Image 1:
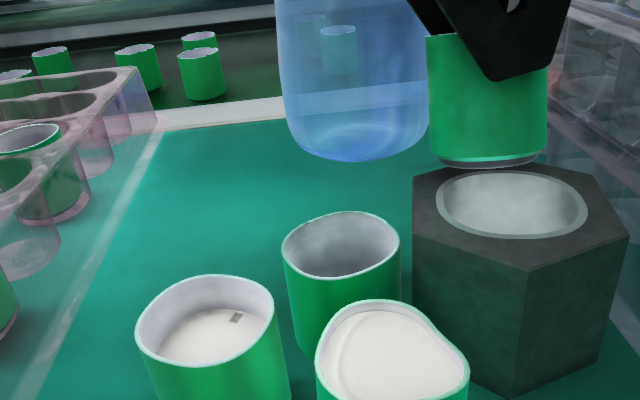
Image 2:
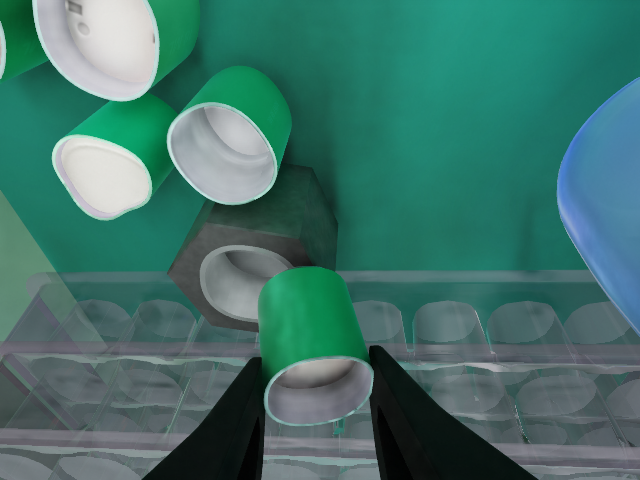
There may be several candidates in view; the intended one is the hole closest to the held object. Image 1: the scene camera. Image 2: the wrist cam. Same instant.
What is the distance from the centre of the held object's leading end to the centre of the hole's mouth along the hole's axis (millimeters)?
3 mm
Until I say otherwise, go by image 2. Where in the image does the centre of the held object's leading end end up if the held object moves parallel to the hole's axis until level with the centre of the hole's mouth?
(302, 287)
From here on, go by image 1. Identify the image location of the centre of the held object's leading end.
(486, 161)
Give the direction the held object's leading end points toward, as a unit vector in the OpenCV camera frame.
[0.11, 0.95, 0.29]
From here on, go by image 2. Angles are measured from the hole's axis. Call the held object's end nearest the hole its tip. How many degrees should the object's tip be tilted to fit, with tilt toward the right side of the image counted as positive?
13°
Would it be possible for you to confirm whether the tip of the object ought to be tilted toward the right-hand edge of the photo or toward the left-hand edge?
It ought to be tilted toward the right-hand edge.
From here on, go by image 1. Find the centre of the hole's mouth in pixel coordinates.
(508, 200)
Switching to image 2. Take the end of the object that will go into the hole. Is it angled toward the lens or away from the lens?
Away from the lens
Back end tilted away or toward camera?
toward
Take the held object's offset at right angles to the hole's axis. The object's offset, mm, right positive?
17 mm
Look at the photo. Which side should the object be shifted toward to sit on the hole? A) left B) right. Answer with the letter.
A
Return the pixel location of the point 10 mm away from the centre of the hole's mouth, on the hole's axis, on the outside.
(243, 310)
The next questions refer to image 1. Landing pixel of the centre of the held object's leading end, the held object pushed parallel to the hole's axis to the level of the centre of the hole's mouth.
(485, 170)
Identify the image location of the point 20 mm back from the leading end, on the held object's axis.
(485, 89)
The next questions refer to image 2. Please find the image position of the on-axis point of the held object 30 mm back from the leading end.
(316, 375)
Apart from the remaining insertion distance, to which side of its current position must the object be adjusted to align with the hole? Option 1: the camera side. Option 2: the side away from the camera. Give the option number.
2
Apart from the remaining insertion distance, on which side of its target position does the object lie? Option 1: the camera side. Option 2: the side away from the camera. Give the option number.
1
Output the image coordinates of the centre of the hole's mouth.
(250, 287)
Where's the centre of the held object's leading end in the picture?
(301, 293)
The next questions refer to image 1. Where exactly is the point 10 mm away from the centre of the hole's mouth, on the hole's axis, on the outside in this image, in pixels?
(511, 166)
